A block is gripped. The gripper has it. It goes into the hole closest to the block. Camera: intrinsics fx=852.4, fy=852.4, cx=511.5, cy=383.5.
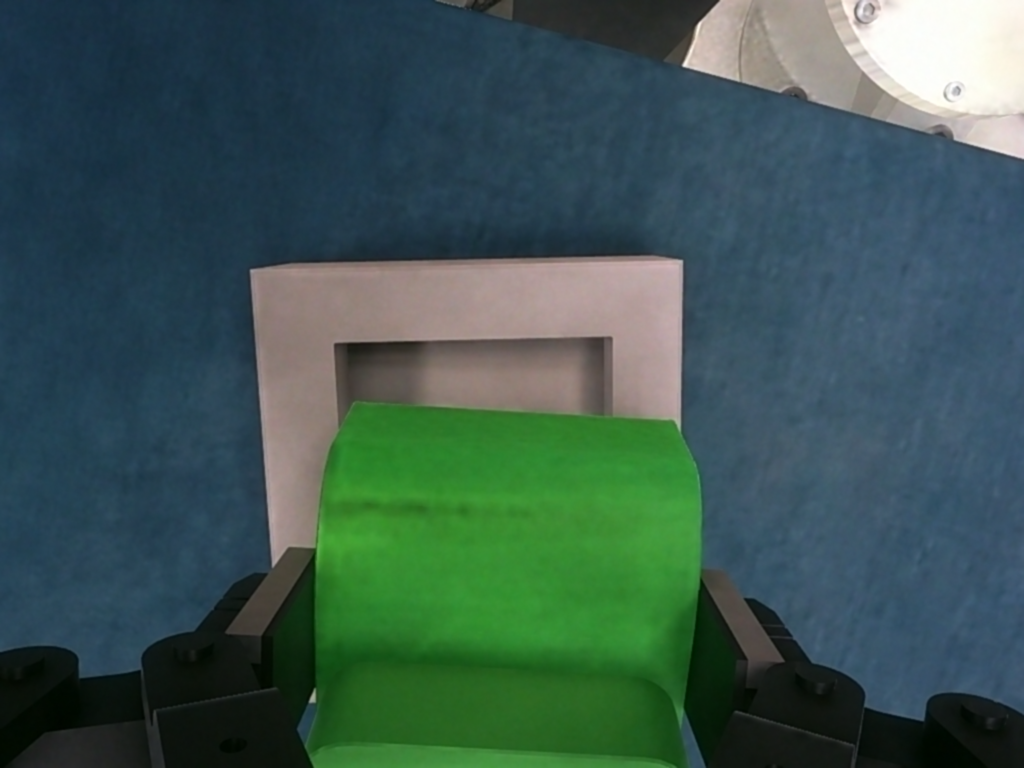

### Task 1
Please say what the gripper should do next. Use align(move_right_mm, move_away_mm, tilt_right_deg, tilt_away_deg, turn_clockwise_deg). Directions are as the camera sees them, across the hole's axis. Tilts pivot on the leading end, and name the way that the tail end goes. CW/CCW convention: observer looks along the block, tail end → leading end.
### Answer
align(-7.0, -7.3, 1, -8, -5)

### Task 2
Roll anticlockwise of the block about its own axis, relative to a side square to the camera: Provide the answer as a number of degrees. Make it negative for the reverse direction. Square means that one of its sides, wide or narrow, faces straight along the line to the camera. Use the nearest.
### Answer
-2

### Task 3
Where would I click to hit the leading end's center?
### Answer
x=505, y=552

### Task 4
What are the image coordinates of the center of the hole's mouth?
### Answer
x=477, y=474

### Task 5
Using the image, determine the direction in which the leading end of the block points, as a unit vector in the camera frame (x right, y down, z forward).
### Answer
[0.01, -0.32, 0.95]

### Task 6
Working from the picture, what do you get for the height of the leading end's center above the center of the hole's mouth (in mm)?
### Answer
31.3

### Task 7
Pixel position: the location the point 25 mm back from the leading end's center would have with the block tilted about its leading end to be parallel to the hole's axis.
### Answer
x=506, y=604

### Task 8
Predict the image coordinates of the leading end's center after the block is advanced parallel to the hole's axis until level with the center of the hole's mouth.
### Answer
x=505, y=504

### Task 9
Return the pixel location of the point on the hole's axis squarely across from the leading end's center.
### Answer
x=473, y=517
